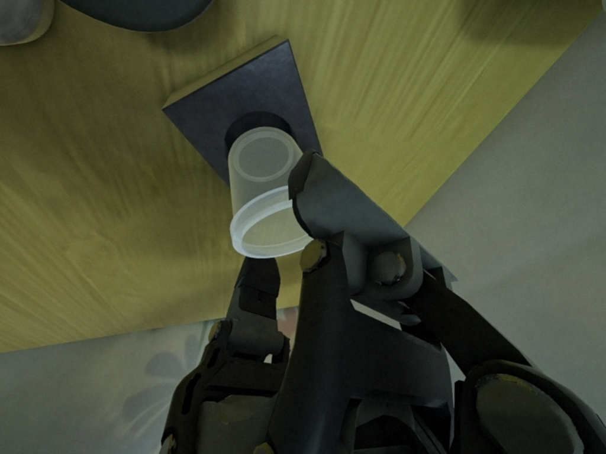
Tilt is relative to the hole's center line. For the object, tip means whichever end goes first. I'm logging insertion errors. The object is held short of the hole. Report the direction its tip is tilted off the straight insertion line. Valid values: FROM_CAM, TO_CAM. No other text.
TO_CAM
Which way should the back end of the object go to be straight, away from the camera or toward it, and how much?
Toward the camera, 14.4 degrees.
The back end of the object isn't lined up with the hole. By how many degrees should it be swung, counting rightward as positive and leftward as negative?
-2.7°
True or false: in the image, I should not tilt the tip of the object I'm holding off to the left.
True
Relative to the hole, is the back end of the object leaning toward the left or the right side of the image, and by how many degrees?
Toward the right side, 2.7 degrees
